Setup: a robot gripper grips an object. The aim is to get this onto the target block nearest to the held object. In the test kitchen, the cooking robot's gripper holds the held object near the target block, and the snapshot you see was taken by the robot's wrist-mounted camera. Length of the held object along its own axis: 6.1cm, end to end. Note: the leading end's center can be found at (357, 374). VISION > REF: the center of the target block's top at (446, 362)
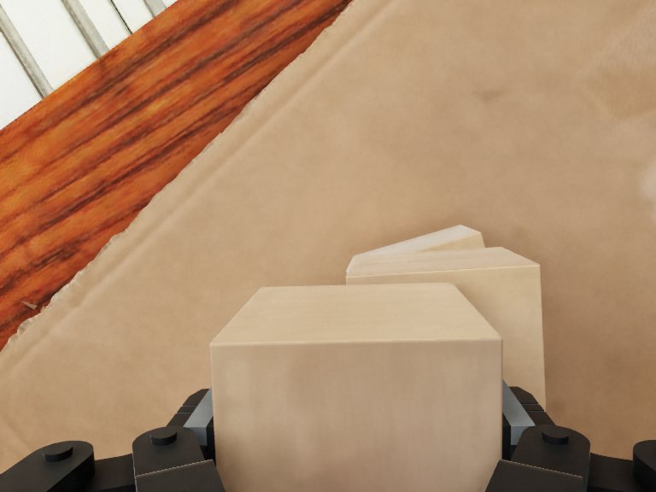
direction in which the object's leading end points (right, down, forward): [0.05, -0.12, 0.99]
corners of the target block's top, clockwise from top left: (344, 275), (542, 263), (550, 450), (357, 454)
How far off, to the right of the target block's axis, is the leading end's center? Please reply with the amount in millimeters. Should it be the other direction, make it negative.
-28.0
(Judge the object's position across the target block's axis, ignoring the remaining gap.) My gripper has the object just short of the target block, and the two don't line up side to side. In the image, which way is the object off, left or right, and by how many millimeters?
Left, 28.0 mm
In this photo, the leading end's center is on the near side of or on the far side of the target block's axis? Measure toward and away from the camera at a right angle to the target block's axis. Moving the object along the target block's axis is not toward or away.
far side
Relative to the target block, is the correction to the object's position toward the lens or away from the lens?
Toward the lens
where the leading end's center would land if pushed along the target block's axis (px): (358, 370)
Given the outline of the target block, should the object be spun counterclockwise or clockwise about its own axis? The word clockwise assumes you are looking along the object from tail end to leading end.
counterclockwise
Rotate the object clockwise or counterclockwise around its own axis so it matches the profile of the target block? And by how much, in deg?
counterclockwise, 2°
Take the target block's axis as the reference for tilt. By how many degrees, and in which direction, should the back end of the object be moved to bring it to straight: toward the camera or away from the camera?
2°, toward the camera
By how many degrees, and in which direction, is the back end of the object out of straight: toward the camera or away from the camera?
2°, away from the camera
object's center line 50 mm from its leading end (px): (357, 451)
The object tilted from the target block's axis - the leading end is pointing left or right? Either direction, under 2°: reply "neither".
left
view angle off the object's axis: 20°
